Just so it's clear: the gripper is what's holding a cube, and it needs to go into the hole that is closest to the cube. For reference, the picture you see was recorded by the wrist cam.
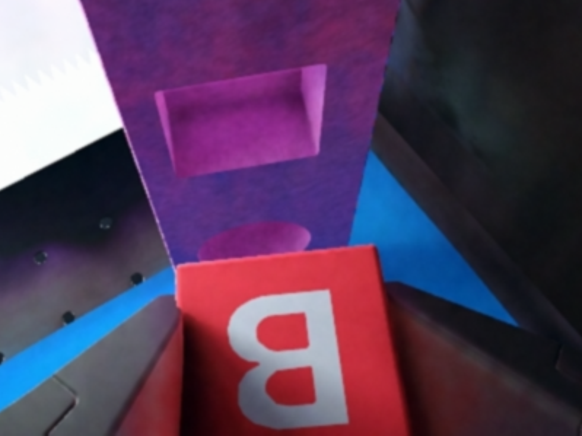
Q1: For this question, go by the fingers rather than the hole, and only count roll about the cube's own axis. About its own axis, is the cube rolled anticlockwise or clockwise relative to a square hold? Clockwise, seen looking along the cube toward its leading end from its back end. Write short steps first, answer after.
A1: Across its leading end, its midline runs from [191, 295] to [370, 277]
Square in the fingers, that would run from [190, 292] to [369, 281]
So it's rolled about 6° anticlockwise
Answer: anticlockwise
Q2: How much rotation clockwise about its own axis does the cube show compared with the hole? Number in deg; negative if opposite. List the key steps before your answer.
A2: Across its leading end, its midline runs from [191, 295] to [370, 277]
Matched to the hole, that would run from [190, 294] to [370, 279]
So it's rolled about 3° anticlockwise
Answer: -3
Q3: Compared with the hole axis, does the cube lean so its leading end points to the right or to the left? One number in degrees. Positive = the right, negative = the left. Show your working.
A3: Leading end at [280, 287]
20 mm back along its center line: [293, 414]
If it were straight, that would be at [306, 412]
The difference has a component of 12.8 px to the left
At about 6.68 px/mm, that's 12.8 / 6.68 = 1.9 mm
Its back end leans asin(1.9 / 20) = 5° that way, so its leading end points to the right
Answer: 5
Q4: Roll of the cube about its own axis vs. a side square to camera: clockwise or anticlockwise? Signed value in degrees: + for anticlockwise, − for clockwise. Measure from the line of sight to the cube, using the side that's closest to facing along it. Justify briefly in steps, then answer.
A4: Across its leading end, its midline runs from [191, 295] to [370, 277]
Square to the camera, that would run from [190, 295] to [370, 278]
So it's rolled about 1° anticlockwise
Answer: 1
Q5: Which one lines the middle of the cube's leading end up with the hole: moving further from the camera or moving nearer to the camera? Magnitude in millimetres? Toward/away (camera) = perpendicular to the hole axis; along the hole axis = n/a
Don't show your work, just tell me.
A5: further, 4.0 mm
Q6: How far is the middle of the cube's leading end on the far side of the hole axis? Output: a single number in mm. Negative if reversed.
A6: -4.0
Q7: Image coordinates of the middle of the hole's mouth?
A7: [244, 126]
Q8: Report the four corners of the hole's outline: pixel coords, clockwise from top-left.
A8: [153, 91], [327, 62], [318, 155], [176, 179]
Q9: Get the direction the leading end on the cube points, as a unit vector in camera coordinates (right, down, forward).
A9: [-0.06, -0.85, 0.52]
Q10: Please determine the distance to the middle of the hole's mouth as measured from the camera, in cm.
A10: 13.3 cm
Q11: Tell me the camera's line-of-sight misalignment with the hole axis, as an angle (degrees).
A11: 56°
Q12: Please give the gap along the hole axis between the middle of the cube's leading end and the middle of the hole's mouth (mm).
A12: 35.4 mm
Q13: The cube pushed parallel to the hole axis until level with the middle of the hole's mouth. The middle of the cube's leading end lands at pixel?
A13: [244, 114]
